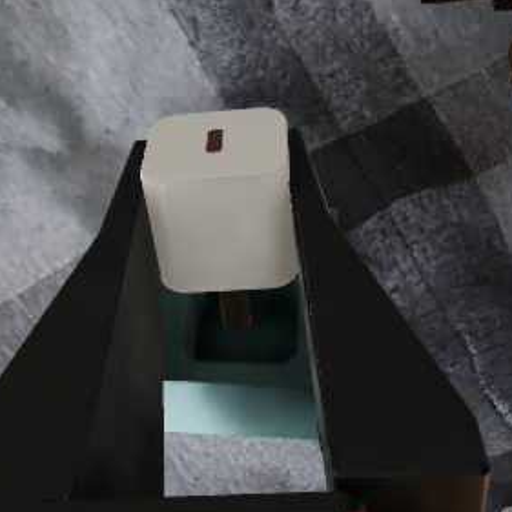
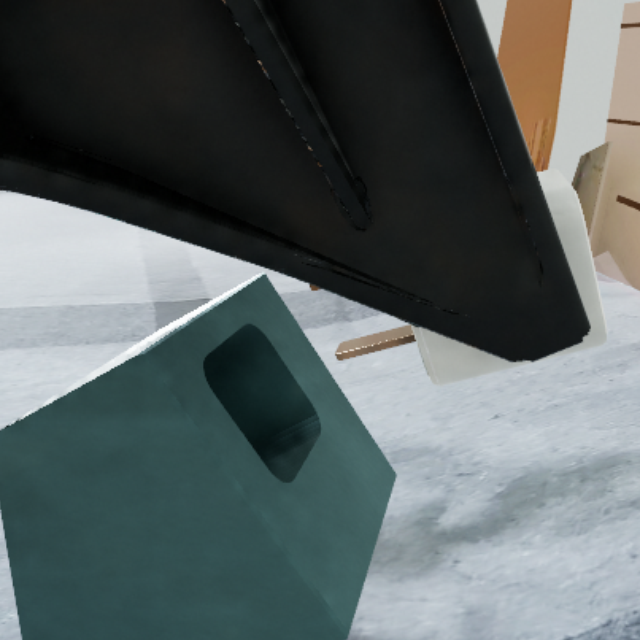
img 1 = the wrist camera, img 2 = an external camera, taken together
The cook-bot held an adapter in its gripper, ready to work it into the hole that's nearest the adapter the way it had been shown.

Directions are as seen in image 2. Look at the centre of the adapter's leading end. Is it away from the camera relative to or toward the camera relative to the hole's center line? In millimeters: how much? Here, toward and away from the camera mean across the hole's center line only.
3 mm toward
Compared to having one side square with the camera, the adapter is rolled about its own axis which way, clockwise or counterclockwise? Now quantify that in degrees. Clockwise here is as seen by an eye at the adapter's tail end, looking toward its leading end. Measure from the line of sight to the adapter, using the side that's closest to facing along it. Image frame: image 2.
16° counterclockwise
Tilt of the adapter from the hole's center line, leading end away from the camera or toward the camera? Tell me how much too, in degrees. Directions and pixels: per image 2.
4° toward
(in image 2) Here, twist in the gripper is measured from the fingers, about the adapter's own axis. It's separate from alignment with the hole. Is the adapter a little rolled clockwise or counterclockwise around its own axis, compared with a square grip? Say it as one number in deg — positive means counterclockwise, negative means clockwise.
-1
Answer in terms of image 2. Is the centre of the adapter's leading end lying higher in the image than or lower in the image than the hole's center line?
Higher
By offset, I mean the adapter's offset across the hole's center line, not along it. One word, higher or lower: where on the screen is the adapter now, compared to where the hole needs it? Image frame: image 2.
higher
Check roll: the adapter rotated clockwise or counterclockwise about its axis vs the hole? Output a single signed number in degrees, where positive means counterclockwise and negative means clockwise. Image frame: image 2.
4
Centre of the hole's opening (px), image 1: (241, 316)
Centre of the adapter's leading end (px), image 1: (238, 306)
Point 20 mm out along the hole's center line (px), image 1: (233, 270)
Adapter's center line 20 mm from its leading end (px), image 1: (228, 237)
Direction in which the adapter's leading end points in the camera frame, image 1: [0.14, 0.85, 0.51]
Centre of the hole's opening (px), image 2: (268, 399)
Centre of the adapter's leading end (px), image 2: (325, 318)
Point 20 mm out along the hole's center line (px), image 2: (364, 348)
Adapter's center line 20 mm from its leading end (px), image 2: (439, 289)
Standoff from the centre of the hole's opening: 17 mm
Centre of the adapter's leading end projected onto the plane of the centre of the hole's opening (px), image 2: (239, 364)
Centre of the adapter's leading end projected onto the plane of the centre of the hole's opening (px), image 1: (245, 345)
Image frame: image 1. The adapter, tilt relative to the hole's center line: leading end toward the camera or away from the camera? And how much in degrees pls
14° toward
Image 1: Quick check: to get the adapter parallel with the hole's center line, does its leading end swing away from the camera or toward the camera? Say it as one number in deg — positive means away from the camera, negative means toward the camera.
14
